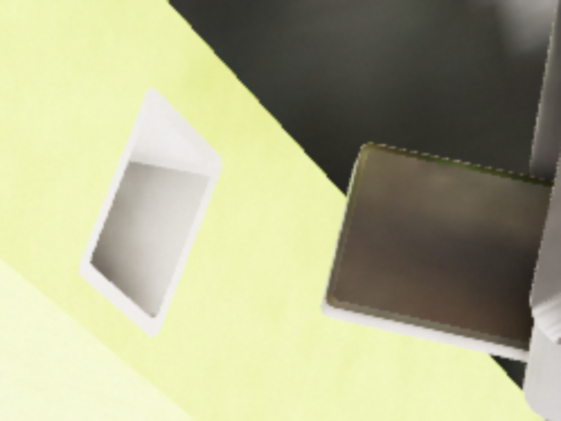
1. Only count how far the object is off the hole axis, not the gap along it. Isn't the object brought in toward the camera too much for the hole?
Yes

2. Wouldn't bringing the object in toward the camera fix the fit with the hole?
No

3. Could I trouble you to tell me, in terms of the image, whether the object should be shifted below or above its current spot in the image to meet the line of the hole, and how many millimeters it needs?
Below, 1.4 mm

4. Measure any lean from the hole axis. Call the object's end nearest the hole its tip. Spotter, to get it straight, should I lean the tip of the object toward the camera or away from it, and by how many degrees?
Away from the camera, 27°
